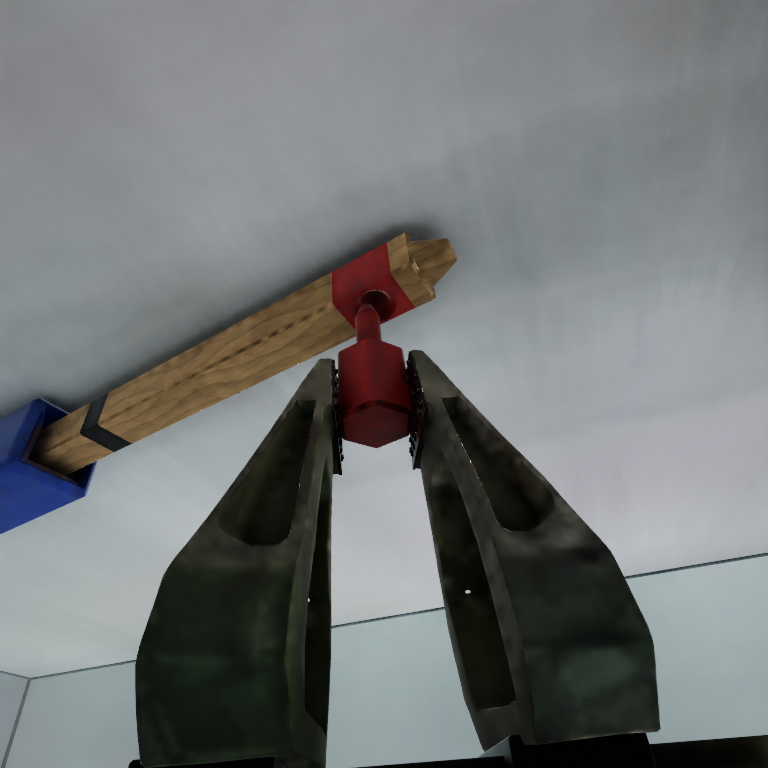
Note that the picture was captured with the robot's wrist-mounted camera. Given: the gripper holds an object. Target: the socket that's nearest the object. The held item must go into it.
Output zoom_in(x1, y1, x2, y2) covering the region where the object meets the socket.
zoom_in(300, 260, 440, 400)
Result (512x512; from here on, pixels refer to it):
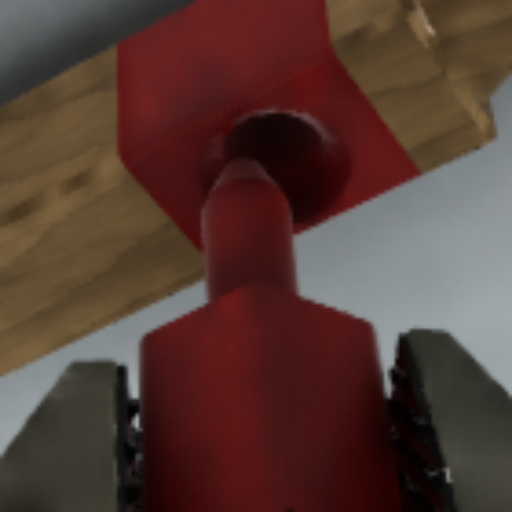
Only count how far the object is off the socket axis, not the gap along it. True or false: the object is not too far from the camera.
True
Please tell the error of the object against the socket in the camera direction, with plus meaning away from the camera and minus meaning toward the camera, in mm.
-2.3 mm
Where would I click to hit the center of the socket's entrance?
(274, 170)
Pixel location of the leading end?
(242, 171)
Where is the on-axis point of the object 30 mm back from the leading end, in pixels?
(265, 451)
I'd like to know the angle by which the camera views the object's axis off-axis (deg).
40.2 deg
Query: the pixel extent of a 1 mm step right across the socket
12.2
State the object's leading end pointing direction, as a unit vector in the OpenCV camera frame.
[-0.07, -0.75, 0.66]
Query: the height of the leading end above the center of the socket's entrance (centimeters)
0.25 cm
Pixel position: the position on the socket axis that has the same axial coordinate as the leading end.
(275, 190)
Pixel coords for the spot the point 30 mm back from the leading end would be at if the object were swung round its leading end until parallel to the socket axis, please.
(262, 455)
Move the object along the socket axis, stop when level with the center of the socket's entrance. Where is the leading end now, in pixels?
(241, 151)
